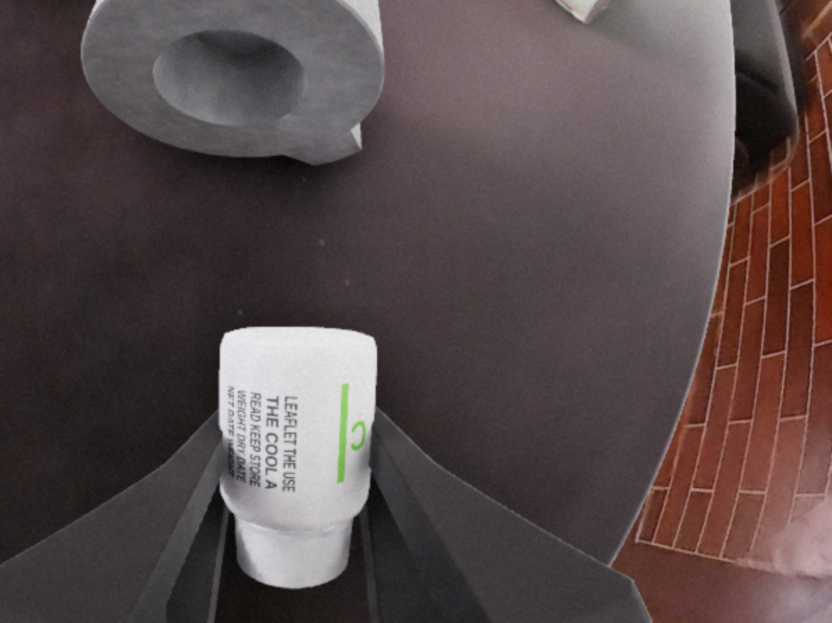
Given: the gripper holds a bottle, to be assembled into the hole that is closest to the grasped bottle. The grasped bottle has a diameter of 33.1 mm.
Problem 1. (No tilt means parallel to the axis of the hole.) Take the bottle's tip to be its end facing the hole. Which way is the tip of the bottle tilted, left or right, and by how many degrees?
Left, 2 degrees
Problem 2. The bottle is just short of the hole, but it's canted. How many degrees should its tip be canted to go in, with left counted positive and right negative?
-2°
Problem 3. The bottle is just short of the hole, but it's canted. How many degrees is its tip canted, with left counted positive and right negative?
+2°
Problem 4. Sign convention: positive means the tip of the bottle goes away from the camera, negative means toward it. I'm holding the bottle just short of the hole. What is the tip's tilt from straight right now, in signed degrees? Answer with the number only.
-14
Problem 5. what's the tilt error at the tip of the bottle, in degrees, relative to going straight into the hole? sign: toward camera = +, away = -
+14°
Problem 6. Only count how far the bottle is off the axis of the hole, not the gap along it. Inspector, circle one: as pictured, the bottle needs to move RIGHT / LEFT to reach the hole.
Left
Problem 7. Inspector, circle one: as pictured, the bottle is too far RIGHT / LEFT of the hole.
Right
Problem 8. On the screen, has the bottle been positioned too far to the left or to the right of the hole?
It has been positioned too far to the right.
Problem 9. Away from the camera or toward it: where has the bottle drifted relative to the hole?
Away from it
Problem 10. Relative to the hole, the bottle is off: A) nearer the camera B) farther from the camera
B
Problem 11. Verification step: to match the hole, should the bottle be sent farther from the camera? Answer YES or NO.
NO
